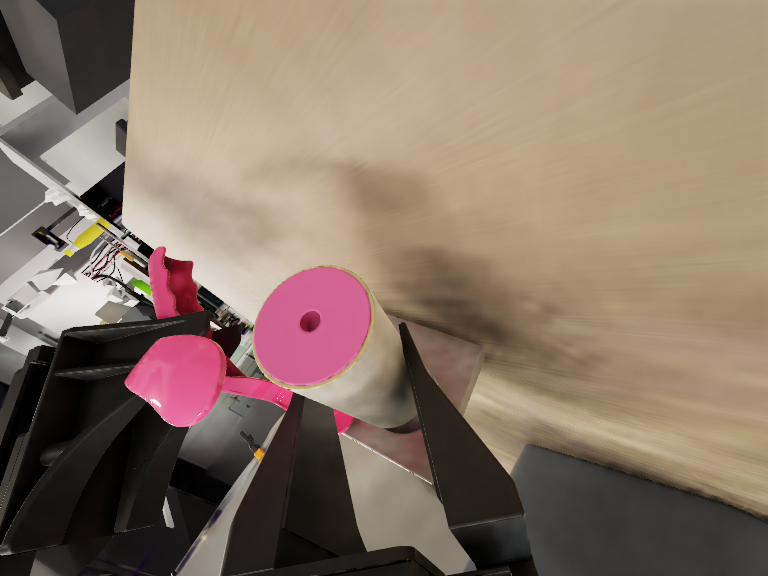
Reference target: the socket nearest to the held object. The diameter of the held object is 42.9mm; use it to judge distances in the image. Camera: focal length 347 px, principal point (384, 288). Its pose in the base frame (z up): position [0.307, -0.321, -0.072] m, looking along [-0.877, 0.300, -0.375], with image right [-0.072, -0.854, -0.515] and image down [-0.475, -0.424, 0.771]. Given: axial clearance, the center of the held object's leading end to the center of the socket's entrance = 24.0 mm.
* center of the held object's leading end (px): (388, 387)
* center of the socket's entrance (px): (403, 395)
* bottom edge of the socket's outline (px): (404, 433)
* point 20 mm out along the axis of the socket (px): (395, 384)
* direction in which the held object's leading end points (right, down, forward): [0.27, 0.46, 0.85]
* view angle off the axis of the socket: 21 deg
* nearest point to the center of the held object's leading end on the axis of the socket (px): (394, 382)

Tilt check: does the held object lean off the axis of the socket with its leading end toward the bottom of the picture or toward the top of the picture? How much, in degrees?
6 deg up

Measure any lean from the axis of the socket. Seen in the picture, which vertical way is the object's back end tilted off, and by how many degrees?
Down, 6°

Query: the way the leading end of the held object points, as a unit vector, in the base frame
[-0.98, -0.17, -0.10]

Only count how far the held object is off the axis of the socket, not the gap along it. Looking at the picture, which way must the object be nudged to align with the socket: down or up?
Up

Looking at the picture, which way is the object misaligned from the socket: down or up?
Down

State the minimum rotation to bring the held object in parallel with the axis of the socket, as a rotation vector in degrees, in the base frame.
[-1, 6, 3]

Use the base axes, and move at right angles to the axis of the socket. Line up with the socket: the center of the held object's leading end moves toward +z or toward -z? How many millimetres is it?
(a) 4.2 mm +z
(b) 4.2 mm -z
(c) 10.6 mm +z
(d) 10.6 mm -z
b
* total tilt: 6 deg
